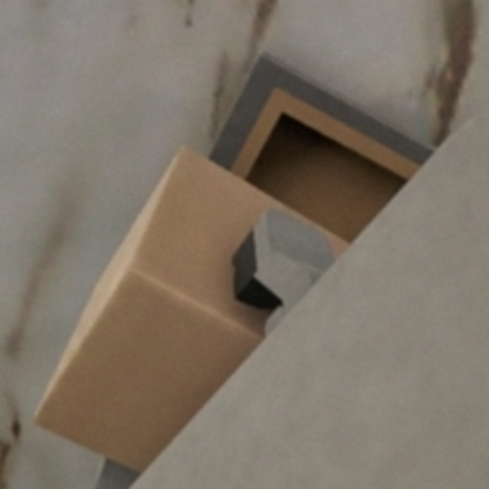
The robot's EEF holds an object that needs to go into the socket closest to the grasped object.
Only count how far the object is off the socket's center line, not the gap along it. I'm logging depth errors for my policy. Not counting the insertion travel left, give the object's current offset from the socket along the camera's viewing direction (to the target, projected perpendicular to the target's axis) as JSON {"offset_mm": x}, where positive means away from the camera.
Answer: {"offset_mm": 4.0}
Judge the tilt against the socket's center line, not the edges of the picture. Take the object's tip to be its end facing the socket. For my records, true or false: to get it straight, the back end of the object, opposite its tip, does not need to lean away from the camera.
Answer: True
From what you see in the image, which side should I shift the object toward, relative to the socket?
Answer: The right
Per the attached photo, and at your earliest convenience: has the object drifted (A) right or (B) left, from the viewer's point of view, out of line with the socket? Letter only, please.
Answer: B
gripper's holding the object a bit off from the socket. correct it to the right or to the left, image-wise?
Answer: to the right
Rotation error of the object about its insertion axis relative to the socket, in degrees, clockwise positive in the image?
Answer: +5
